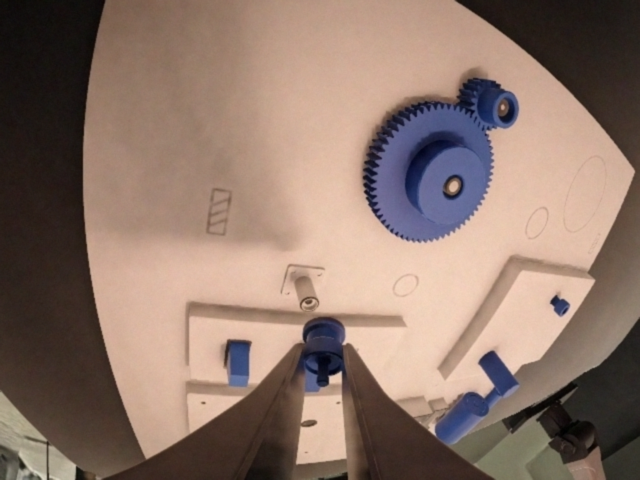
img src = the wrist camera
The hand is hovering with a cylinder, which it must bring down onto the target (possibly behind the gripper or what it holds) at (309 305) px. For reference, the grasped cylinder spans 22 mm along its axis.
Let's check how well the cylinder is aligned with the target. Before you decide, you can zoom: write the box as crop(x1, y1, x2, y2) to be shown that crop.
crop(250, 220, 440, 410)
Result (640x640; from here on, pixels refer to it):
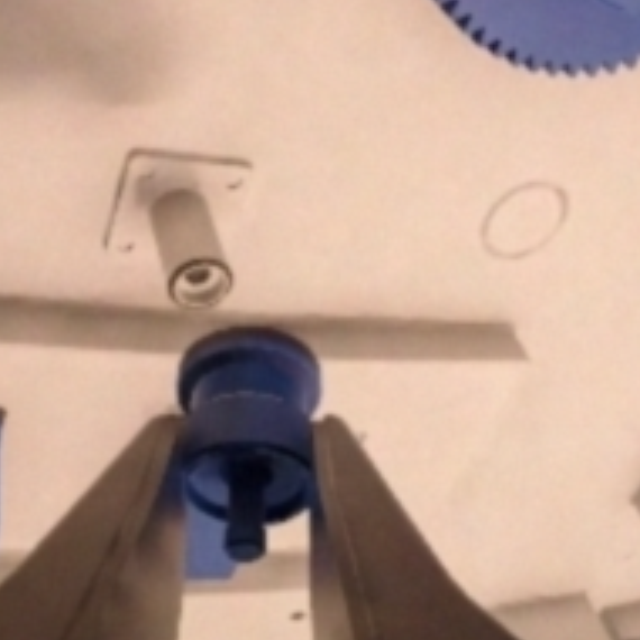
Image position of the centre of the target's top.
[201, 286]
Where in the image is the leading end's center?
[249, 373]
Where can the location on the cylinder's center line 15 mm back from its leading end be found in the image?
[246, 488]
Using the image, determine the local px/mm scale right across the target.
8.0
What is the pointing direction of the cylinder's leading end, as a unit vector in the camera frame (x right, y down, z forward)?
[0.03, -0.49, 0.87]
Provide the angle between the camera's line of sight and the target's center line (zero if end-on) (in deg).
43.4
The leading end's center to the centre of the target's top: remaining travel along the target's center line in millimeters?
25 mm
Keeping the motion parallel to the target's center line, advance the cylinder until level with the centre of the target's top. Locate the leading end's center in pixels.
[200, 226]
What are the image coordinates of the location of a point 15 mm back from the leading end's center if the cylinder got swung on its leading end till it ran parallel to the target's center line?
[287, 486]
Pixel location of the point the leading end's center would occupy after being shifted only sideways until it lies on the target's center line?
[247, 433]
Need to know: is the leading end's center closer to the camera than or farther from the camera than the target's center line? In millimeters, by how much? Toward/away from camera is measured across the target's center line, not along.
10 mm closer
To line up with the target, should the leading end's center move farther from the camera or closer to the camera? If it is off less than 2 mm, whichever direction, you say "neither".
Farther
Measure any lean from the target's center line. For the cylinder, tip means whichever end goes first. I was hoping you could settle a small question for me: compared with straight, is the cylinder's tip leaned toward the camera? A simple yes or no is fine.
No
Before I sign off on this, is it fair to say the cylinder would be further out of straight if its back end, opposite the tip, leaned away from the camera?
No
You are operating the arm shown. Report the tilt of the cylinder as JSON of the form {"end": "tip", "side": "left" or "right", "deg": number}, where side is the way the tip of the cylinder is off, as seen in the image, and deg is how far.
{"end": "tip", "side": "right", "deg": 14.2}
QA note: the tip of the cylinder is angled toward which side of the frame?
Right
